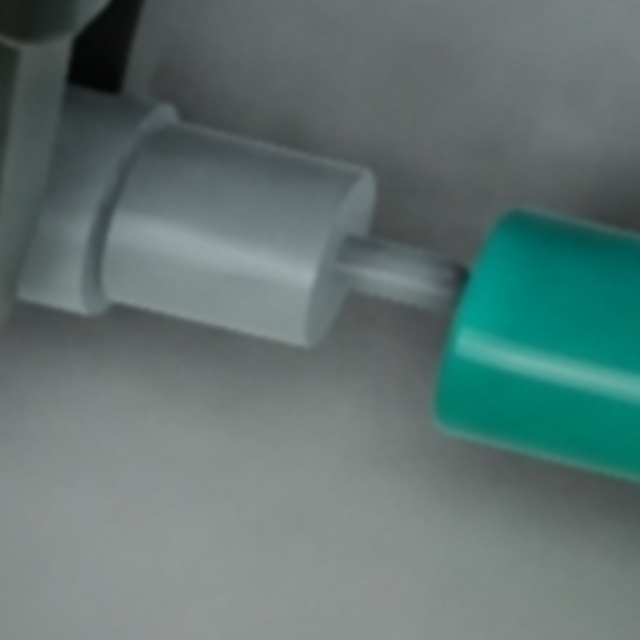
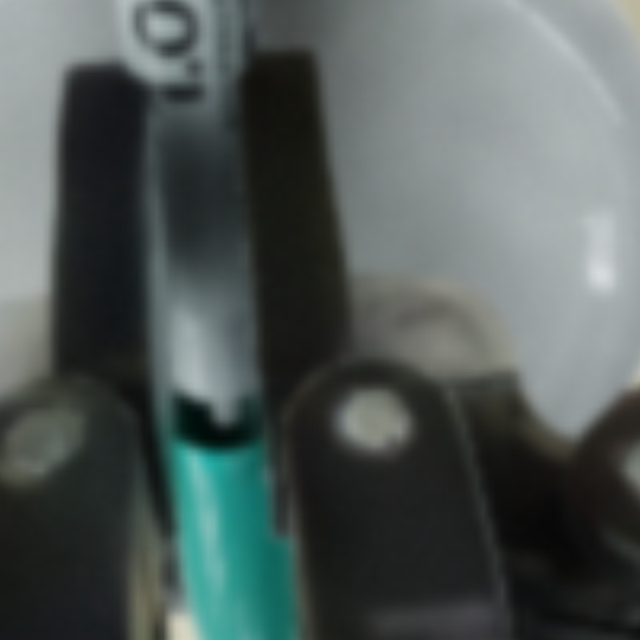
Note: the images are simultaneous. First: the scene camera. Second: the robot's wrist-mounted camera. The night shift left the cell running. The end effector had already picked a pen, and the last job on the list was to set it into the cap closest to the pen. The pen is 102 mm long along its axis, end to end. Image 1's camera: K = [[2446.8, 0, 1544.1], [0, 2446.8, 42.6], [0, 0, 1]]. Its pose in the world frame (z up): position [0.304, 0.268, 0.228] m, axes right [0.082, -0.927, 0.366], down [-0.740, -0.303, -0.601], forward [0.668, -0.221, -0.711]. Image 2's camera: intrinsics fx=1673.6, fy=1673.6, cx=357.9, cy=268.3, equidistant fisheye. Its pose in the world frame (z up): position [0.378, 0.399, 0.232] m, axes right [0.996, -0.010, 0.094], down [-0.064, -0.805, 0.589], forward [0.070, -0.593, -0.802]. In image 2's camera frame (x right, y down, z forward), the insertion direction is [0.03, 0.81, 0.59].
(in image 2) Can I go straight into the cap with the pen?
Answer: No. Shift the pen 2 mm further from the camera. Then slide it straight in.
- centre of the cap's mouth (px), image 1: (474, 315)
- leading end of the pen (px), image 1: (471, 291)
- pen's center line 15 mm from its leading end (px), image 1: (171, 216)
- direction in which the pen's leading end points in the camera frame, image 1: [0.93, 0.28, 0.23]
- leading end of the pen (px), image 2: (227, 421)
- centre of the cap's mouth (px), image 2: (223, 413)
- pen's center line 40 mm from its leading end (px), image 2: (191, 67)
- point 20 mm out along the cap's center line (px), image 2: (206, 250)
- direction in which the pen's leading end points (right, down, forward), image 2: [0.03, 0.81, 0.58]
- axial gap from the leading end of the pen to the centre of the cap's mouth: 0 mm
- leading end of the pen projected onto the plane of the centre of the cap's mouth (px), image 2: (227, 424)
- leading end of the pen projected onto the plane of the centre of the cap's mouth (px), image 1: (477, 292)
